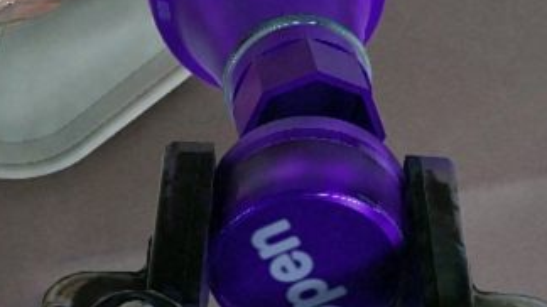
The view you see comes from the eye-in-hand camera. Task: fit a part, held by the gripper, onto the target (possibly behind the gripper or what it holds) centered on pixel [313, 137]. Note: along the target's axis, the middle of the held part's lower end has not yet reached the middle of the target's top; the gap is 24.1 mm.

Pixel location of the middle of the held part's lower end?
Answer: (309, 203)
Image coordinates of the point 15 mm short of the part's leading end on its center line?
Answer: (308, 264)
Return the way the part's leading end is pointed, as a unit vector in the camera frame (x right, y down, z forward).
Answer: [0.01, -0.58, 0.82]
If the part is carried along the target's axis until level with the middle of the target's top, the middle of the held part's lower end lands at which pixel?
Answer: (287, 122)
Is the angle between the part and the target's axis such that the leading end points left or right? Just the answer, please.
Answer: right
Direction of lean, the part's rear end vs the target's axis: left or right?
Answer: left
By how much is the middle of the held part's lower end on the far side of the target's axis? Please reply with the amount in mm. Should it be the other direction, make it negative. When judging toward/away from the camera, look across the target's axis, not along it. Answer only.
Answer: -4.1
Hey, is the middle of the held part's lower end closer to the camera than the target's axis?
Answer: yes
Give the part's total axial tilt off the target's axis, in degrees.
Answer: 9 degrees
